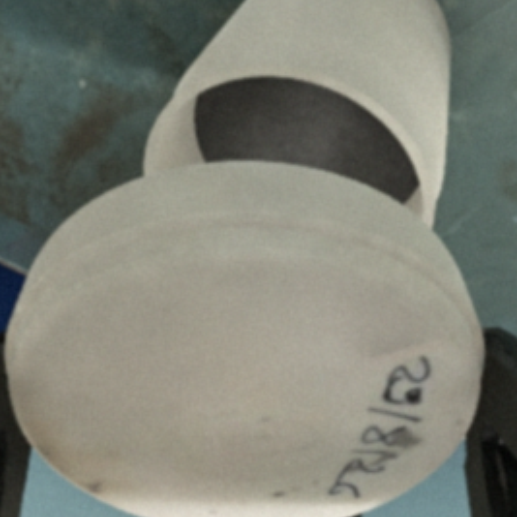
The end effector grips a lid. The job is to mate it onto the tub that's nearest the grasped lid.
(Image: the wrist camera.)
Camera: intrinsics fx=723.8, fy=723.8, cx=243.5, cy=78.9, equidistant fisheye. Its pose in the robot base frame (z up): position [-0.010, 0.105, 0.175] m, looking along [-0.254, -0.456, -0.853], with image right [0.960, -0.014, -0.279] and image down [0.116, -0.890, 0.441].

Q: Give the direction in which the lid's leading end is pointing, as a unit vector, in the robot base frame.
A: [-0.27, 0.00, -0.96]

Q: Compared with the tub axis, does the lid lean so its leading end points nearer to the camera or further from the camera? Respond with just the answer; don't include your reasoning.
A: Further

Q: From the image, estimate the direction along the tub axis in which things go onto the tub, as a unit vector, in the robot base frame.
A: [0.00, 0.00, -1.00]

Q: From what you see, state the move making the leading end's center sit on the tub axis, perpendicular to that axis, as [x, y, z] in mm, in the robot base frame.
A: [-2.7, 0.0, 0.0]

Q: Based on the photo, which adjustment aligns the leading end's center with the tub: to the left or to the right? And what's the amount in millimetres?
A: Left, 2.6 mm

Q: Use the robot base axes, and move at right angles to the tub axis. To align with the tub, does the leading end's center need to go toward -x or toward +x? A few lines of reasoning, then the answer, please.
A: Move to the right ≈ -2.6 mm, along [0.96, -0.27, 0.00]
Move further from the camera ≈ 0.7 mm, along [-0.27, -0.96, 0.00]
x: -2.6 × 0.96 + 0.7 × -0.27 = -2.7 mm
So: -x

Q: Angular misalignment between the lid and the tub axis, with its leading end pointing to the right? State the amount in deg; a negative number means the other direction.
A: -15

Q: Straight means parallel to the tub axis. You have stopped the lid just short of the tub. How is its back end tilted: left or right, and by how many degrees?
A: Right, 15°

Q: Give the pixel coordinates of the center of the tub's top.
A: [283, 201]

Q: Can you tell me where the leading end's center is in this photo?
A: [244, 341]

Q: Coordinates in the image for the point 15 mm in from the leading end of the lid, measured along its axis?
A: [244, 426]

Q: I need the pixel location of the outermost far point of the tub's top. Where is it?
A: [245, 298]

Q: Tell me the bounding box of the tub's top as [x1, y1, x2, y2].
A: [143, 64, 434, 310]

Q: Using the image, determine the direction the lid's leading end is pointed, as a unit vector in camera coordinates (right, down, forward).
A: [0.01, -0.46, 0.89]

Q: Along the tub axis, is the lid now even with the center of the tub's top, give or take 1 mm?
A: No

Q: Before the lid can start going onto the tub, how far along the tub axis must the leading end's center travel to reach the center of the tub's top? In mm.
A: 33.6 mm

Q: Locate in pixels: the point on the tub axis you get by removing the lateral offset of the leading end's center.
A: [226, 337]

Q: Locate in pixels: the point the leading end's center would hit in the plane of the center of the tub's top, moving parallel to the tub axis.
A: [298, 203]
